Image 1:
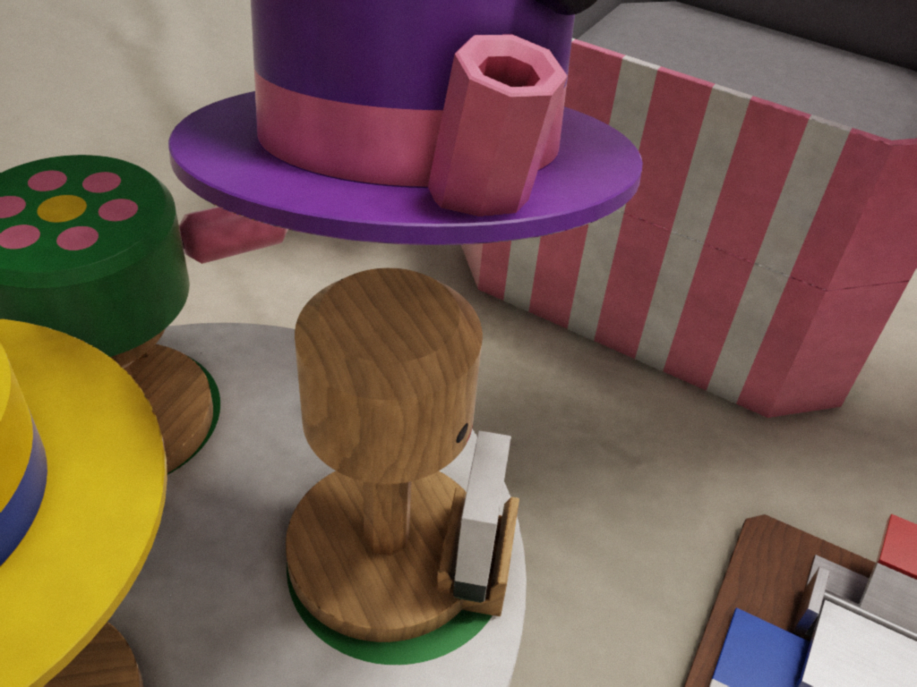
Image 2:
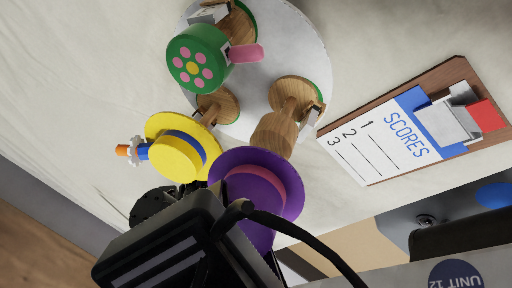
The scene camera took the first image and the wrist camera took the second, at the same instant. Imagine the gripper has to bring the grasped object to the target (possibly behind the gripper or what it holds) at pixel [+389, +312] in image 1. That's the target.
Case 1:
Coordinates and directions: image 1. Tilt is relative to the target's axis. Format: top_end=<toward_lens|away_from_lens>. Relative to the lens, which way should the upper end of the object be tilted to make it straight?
top_end=toward_lens

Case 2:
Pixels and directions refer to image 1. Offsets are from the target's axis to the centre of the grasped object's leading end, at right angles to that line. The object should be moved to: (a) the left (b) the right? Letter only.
a

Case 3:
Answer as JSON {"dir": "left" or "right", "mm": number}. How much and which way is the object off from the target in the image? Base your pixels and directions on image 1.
{"dir": "right", "mm": 3.0}

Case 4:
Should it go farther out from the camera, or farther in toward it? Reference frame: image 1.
Farther out from the camera, 3.7 mm.
